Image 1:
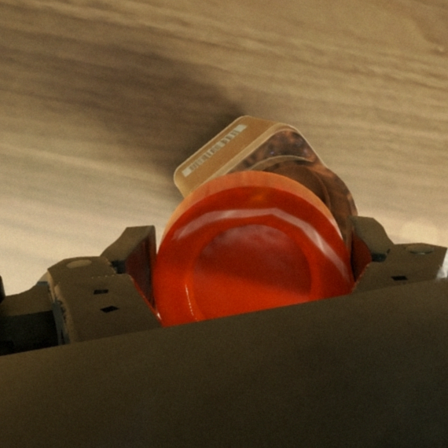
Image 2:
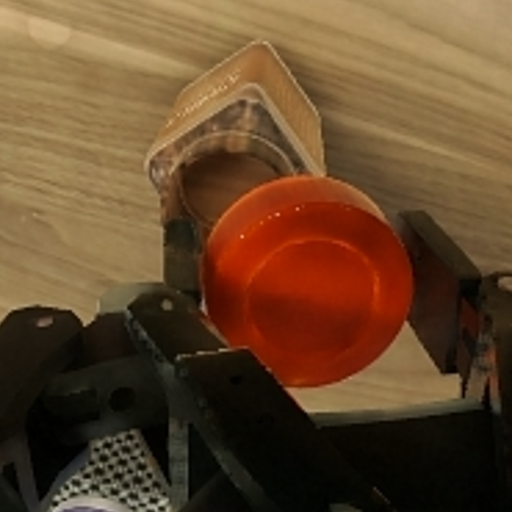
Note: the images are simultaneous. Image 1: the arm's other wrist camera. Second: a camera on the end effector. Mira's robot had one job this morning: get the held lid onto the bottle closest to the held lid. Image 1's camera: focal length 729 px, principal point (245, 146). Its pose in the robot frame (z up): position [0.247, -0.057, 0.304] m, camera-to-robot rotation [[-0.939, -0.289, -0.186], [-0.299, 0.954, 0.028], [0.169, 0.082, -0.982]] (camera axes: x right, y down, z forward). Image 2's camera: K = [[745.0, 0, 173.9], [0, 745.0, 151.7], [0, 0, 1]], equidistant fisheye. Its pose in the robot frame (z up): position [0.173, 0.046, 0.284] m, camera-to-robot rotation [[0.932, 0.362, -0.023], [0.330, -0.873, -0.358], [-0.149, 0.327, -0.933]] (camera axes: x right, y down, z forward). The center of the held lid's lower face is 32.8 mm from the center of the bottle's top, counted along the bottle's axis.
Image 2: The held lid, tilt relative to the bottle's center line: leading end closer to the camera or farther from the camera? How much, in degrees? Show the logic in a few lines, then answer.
Leading end at (299, 269)
10 mm back along its center line: (308, 289)
If it were straight, that would be at (299, 291)
The difference has a component of 2.9 px closer to the camera
At about 4.11 px/mm, that's 2.9 / 4.11 = 0.7 mm
Its tail end leans asin(0.7 / 10) = 4° that way, so its leading end points farther from the camera
Answer: Farther, 4°
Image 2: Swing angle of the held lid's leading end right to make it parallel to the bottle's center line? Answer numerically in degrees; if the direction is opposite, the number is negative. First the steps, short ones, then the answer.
Leading end at (299, 269)
10 mm back along its center line: (308, 289)
If it were straight, that would be at (299, 291)
The difference has a component of 7.7 px right
At about 4.7 px/mm, that's 7.7 / 4.7 = 1.6 mm
Its tail end leans asin(1.6 / 10) = 9° that way, so its leading end points left
Answer: +9
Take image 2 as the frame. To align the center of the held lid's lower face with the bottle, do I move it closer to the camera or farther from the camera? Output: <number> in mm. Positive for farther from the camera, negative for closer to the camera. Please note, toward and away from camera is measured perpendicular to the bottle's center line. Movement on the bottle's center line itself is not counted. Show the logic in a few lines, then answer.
Image 2: leading end at (299, 269), bottle at (228, 213)
Image 1: leading end at (251, 261), bottle at (295, 224)
Let g be the gap along the axis, d the offset away from image 2's camera, and s the offset to the right in image 2
s ≈ 18.6 mm
In image 2 it looks 9.3 mm out along the axis: 0.41 g + 0.91 d - 0.1 s = 9.3
In image 1 it looks -2.7 mm out along the axis: 0.3 g - 0.59 d - 0.75 s = -2.7
Solving: g = 32.7 mm, d = -2.5 mm
Answer: +2.5
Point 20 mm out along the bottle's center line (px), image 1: (313, 238)
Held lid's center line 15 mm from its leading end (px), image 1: (252, 283)
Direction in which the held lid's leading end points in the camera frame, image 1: [0.00, -0.15, 0.99]
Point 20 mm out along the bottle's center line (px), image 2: (221, 246)
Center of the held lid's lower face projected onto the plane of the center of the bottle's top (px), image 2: (299, 211)
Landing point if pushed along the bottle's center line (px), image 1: (231, 234)
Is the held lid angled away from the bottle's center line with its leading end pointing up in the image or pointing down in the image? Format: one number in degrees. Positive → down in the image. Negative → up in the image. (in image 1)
-4
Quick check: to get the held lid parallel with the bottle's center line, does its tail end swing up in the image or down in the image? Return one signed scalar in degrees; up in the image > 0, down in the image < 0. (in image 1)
+4
